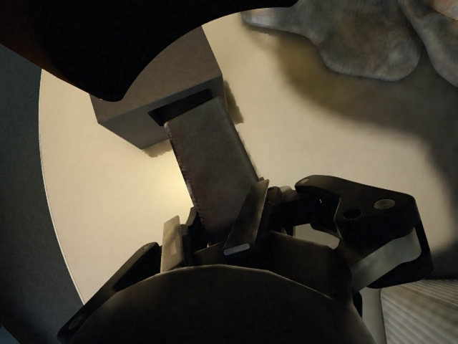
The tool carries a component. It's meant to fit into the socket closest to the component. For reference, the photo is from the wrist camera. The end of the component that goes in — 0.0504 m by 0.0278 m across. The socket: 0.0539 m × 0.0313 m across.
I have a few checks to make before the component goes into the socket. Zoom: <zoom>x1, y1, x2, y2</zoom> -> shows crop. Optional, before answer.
<zoom>110, 70, 330, 290</zoom>
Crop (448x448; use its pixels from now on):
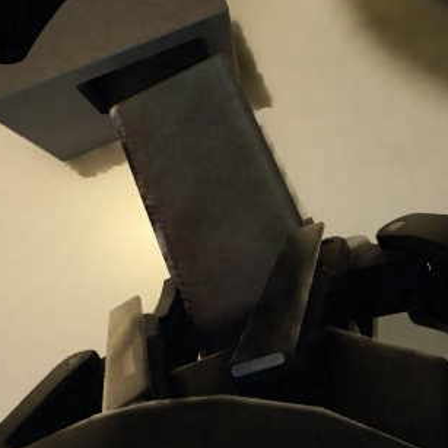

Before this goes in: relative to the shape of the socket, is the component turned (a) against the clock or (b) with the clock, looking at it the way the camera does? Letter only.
a

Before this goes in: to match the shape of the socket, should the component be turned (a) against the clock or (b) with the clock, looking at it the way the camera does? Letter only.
b

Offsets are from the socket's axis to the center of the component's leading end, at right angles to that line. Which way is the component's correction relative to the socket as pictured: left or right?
Left

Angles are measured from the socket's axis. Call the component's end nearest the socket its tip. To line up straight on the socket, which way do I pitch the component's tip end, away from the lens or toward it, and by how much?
Toward the lens, 4°

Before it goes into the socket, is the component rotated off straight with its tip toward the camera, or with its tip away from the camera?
It's rotated with its tip away from the camera.

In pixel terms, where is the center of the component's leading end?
[175, 92]

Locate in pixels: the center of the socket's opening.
[149, 78]

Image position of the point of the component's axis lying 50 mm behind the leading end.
[220, 201]

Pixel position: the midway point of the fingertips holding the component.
[251, 267]

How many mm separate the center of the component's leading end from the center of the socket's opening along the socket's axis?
10.4 mm

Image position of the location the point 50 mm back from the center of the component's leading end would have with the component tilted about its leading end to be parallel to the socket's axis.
[219, 203]

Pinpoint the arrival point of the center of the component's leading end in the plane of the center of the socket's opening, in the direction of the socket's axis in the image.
[166, 71]

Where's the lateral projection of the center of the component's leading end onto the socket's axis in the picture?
[158, 99]
